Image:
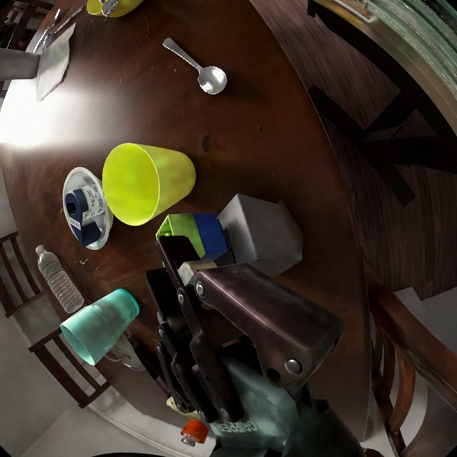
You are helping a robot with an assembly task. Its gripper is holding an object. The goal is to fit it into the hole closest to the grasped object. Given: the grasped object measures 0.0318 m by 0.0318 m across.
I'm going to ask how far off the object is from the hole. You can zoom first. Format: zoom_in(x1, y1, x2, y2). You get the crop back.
zoom_in(140, 170, 280, 310)
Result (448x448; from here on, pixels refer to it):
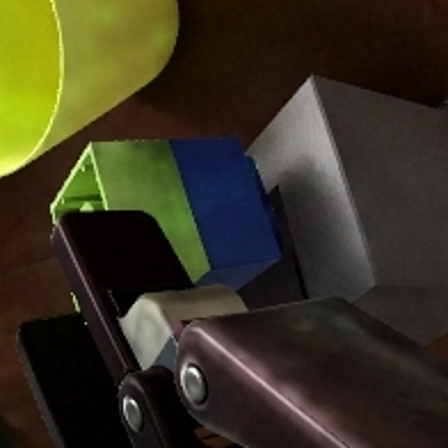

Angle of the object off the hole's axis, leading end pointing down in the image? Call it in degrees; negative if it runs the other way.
-11

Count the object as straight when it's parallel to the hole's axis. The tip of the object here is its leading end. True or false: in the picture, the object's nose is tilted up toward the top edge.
True

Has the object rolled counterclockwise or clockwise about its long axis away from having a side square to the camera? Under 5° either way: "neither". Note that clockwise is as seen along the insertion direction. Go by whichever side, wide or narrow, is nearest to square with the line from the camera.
counterclockwise

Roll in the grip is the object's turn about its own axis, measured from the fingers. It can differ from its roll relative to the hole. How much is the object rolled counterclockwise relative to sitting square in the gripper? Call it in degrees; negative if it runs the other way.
-19

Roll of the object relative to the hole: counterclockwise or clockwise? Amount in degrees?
clockwise, 5°

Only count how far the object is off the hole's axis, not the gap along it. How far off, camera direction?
1.7 mm too close to the camera.

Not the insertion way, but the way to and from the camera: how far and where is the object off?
1.7 mm too close to the camera

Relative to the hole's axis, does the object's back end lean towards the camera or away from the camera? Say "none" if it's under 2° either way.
towards

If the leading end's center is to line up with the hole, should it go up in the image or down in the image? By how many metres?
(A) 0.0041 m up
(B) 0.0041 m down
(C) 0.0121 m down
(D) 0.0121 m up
C

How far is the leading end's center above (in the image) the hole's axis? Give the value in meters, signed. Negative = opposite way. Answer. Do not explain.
0.0121
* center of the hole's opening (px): (258, 270)
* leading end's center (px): (242, 221)
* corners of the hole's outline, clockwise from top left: (277, 183), (309, 300), (240, 353), (217, 245)
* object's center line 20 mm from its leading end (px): (173, 230)
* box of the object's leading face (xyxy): [203, 149, 288, 289]
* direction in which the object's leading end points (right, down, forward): [0.78, -0.07, 0.62]
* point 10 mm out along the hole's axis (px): (225, 268)
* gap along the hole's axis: 0.0071 m
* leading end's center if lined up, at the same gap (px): (235, 269)
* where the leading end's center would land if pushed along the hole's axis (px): (266, 224)
